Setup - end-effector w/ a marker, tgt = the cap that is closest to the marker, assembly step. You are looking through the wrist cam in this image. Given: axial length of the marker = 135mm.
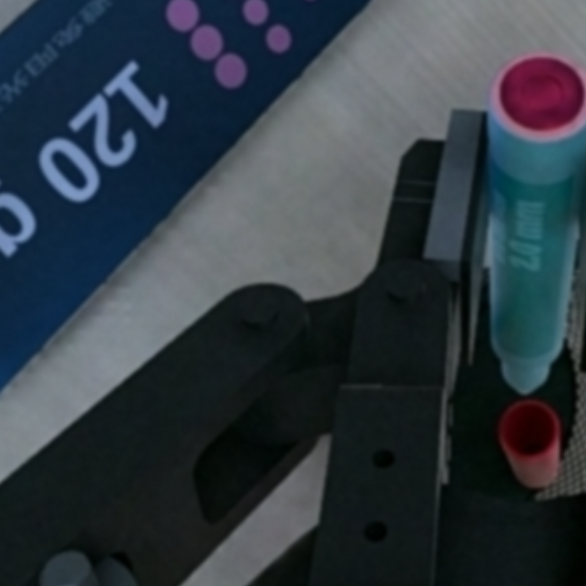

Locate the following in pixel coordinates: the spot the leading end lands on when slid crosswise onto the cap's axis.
(523, 398)
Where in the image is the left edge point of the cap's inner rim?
(503, 429)
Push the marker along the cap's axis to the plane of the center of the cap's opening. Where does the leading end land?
(530, 420)
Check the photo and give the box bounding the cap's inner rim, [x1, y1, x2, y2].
[504, 404, 554, 454]
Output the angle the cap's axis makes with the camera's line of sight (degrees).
15
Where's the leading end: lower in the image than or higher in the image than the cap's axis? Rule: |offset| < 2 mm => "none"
higher
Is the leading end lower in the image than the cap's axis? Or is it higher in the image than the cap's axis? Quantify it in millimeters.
2 mm higher
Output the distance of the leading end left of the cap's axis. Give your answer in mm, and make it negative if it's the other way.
0
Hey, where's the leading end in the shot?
(524, 388)
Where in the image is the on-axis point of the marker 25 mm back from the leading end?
(526, 353)
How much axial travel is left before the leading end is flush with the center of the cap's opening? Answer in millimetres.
Can't tell exactly when looking along the axis: about 14 to 47 mm. A side view would help.
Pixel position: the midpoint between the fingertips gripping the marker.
(535, 184)
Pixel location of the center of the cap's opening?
(529, 429)
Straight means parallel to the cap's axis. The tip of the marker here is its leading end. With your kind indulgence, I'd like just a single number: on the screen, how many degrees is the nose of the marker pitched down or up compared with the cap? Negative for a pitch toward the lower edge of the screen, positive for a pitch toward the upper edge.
-2°
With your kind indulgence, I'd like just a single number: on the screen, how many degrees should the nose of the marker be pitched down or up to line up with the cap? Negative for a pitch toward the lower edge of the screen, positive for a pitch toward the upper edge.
+2°
